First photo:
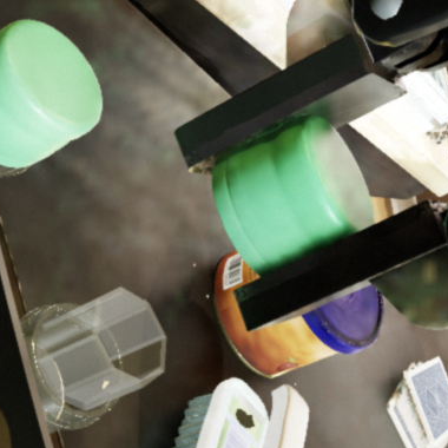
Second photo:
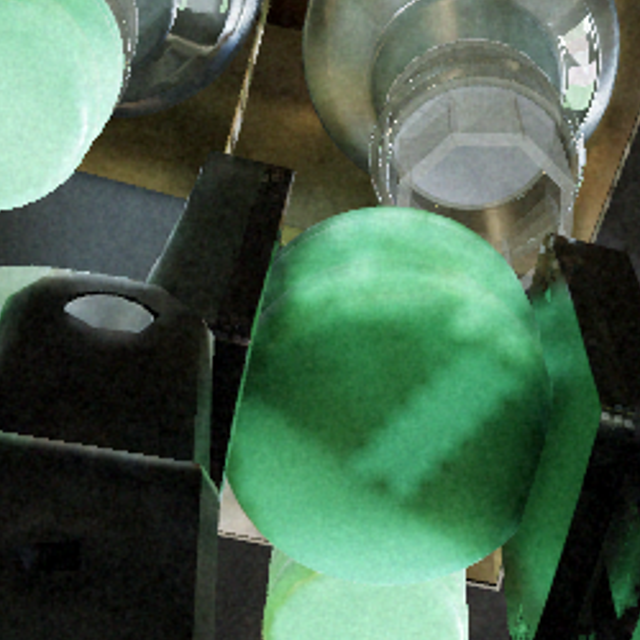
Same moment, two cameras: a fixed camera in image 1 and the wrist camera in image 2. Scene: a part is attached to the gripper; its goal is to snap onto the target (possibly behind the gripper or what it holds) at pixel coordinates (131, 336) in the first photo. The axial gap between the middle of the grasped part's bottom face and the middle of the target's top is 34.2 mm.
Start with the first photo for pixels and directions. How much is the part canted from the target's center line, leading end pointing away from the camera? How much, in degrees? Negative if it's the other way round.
-4
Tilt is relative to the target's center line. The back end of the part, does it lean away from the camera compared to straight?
Yes
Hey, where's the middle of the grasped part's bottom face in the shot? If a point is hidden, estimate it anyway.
(253, 218)
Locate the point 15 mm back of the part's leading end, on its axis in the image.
(325, 184)
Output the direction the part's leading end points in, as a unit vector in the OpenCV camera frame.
[-0.87, 0.38, 0.30]
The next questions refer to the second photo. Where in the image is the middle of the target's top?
(485, 217)
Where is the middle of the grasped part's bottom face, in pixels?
(388, 345)
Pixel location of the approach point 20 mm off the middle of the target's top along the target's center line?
(496, 295)
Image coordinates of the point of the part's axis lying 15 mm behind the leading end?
(388, 423)
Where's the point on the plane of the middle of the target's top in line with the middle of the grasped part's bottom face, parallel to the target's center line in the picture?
(391, 200)
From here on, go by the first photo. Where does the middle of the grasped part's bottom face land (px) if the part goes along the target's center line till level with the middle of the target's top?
(112, 286)
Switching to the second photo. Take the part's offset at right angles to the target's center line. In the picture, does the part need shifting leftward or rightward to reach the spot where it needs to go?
It needs shifting rightward.
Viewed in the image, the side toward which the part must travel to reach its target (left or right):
Right
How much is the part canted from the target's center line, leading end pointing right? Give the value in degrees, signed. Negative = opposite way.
-1
